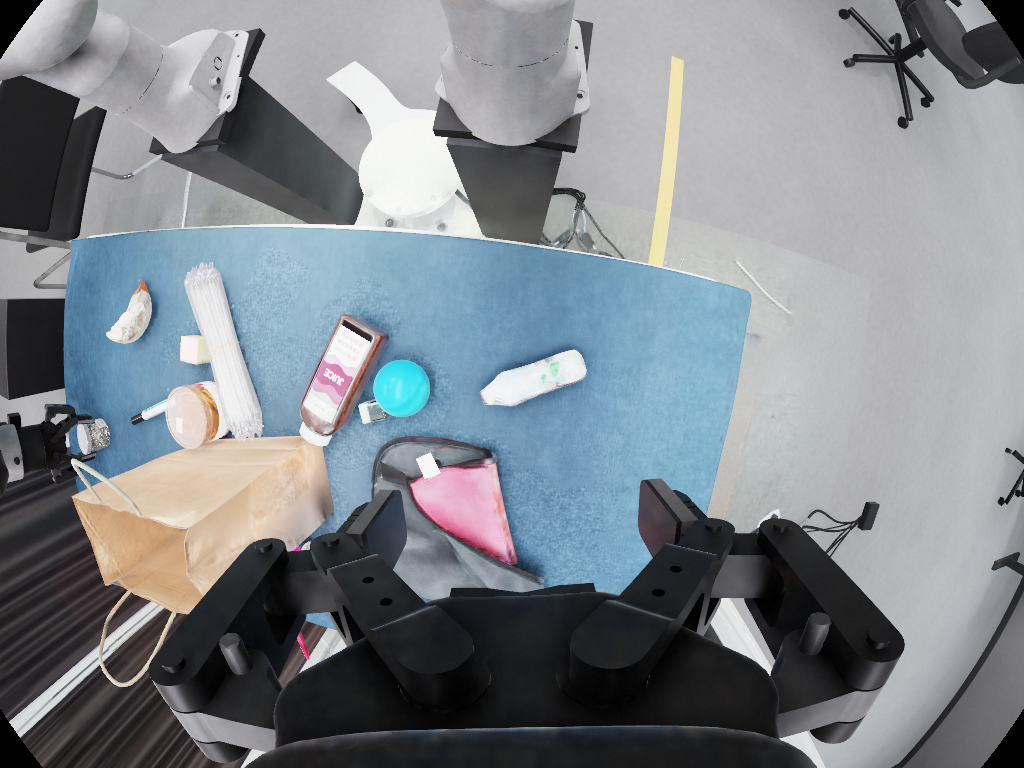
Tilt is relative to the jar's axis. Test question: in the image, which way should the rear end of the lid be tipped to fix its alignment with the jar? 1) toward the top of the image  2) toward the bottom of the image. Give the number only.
2
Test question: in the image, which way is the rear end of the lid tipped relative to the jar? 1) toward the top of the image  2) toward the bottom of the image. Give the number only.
1
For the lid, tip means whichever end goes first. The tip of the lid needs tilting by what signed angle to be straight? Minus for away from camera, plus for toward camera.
-9°
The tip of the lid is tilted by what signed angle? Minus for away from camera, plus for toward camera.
+9°
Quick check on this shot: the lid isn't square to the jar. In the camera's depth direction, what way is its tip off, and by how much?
Toward the camera, 9°
